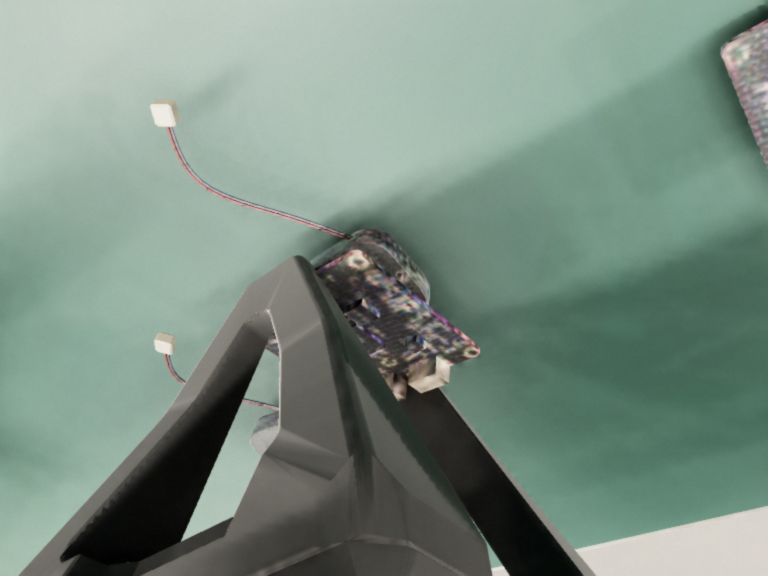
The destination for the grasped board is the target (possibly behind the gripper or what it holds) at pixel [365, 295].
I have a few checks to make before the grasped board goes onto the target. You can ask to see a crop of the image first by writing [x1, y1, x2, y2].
[180, 90, 590, 500]
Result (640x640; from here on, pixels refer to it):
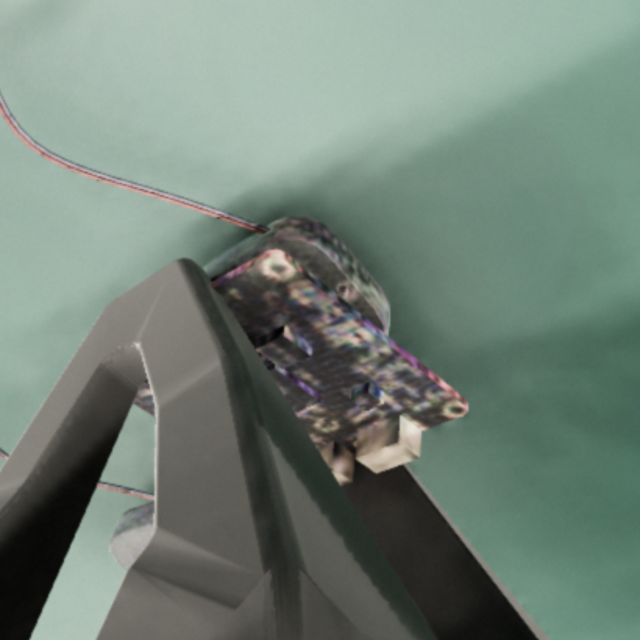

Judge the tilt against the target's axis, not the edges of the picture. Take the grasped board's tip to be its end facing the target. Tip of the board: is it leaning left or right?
Left.

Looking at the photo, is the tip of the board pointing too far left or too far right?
It's pointing too far left.

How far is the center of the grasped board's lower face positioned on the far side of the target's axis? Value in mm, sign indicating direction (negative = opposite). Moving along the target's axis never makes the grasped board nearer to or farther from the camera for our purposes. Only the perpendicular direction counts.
0.4

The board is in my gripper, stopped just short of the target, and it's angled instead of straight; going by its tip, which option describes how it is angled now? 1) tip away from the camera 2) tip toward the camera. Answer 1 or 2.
2

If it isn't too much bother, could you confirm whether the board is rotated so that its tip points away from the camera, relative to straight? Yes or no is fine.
No

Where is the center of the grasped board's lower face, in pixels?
[273, 377]

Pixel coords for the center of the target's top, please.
[289, 321]

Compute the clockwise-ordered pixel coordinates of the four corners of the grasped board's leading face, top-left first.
[77, 355], [277, 240], [472, 400], [271, 477]

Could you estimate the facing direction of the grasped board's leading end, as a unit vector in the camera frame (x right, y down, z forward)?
[0.10, -0.76, 0.64]

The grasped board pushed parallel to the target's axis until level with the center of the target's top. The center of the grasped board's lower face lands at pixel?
[288, 323]

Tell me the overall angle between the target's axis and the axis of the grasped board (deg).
13°
